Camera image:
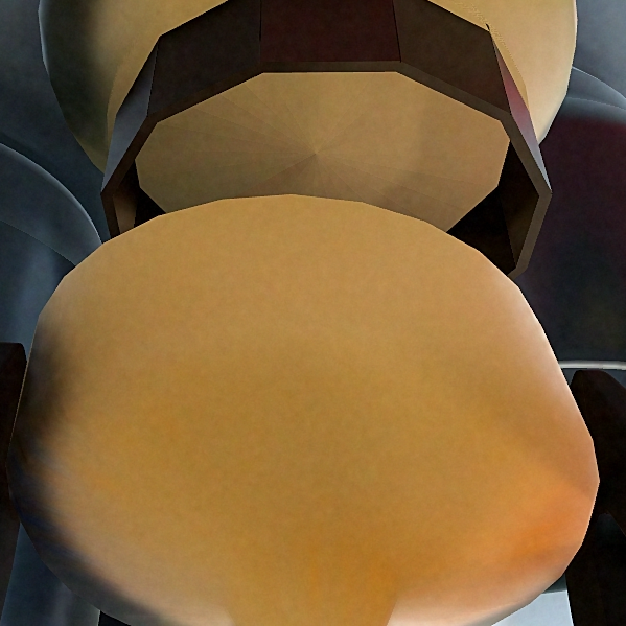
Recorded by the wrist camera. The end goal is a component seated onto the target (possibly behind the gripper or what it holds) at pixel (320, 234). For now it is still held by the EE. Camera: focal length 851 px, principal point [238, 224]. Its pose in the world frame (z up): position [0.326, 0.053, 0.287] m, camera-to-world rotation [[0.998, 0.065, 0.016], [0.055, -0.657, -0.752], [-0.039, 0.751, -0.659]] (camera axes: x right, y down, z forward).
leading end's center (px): [287, 398]
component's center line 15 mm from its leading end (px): [289, 510]
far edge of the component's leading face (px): [292, 538]
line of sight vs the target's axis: 49°
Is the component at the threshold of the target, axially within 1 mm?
no
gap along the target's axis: 18.4 mm
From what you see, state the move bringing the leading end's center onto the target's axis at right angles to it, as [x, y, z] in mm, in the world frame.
[3.3, 9.2, 0.0]
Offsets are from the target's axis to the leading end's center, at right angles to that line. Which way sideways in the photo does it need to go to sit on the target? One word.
right
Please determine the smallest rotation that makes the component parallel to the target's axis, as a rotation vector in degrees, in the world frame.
[9, 0, 0]
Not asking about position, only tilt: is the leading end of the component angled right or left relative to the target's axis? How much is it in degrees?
1° left
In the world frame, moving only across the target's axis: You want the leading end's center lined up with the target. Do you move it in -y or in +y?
+y
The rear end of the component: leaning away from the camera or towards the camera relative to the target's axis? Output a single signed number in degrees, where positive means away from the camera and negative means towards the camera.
-9
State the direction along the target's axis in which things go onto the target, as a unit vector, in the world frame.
[0.00, 0.00, -1.00]
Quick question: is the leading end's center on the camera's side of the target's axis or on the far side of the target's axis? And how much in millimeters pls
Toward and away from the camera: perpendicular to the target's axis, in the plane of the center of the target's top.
8.7 mm to the far side
